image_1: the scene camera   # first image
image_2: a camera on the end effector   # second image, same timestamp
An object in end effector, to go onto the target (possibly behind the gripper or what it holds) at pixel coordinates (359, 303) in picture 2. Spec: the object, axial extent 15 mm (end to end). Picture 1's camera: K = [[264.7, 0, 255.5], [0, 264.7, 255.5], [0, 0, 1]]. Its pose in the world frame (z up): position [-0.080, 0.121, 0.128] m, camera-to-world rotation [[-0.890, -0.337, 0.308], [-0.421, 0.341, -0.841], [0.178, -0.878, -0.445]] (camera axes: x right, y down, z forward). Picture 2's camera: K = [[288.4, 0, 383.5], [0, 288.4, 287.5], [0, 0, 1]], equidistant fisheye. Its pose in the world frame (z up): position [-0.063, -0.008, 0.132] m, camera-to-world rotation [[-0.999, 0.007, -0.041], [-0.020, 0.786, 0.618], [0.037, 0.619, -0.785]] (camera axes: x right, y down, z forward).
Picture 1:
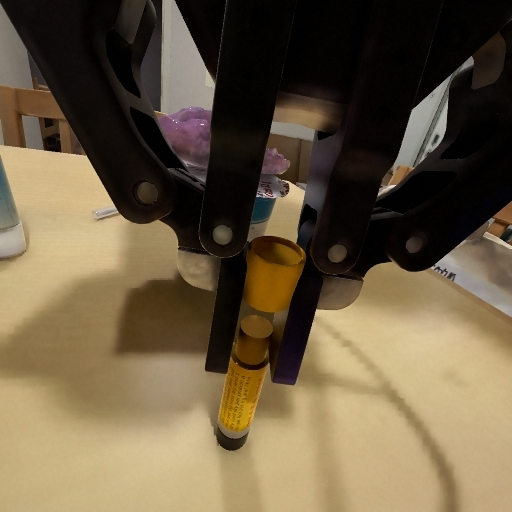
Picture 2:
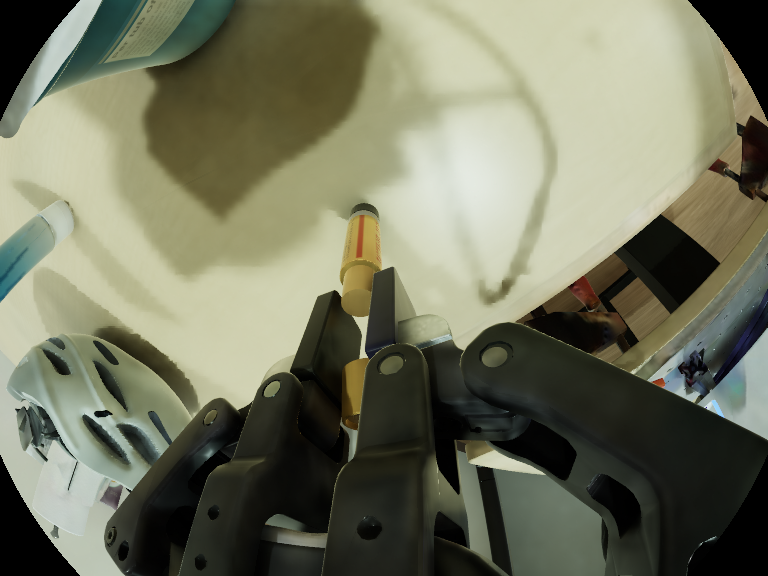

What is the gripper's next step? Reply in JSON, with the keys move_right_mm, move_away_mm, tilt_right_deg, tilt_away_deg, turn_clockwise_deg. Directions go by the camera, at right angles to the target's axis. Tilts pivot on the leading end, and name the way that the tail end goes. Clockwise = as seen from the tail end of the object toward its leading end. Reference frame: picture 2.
{"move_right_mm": -3.1, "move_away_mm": -7.9, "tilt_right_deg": -2, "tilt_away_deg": -5, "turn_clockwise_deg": 0}
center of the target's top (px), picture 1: (256, 326)
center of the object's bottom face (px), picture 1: (266, 294)
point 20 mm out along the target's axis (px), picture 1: (268, 278)
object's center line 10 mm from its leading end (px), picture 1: (273, 266)
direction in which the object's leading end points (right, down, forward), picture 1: [-0.18, 0.83, 0.52]
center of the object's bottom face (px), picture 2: (369, 371)
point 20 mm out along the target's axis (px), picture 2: (358, 354)
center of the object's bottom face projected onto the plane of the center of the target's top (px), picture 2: (369, 321)
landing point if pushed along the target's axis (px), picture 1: (254, 343)
